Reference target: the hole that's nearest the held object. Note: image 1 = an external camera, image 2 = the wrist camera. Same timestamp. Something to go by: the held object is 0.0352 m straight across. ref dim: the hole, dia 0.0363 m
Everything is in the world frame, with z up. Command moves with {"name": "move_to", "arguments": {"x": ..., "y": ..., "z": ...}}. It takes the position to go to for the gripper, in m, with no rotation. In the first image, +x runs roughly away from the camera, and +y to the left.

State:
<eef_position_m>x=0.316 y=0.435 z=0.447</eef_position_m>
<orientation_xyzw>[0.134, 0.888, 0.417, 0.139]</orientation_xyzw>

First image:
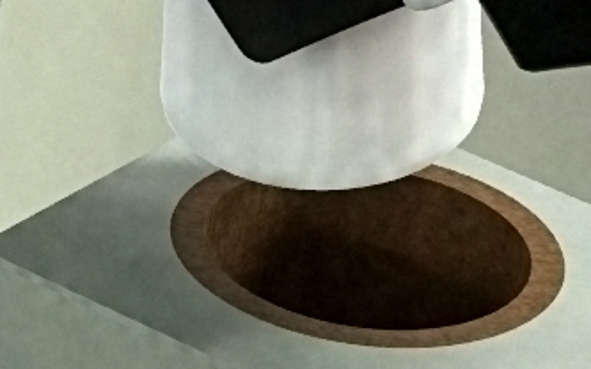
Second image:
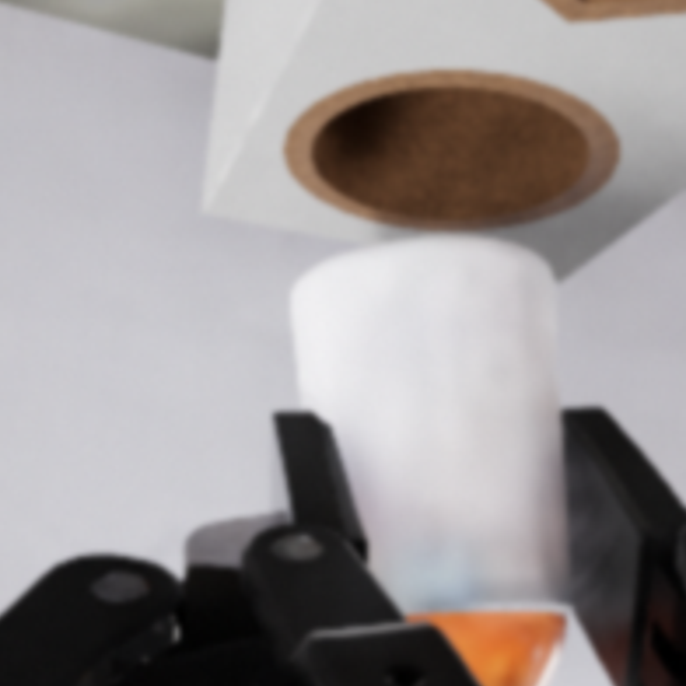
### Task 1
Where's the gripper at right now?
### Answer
x=0.316 y=0.435 z=0.447
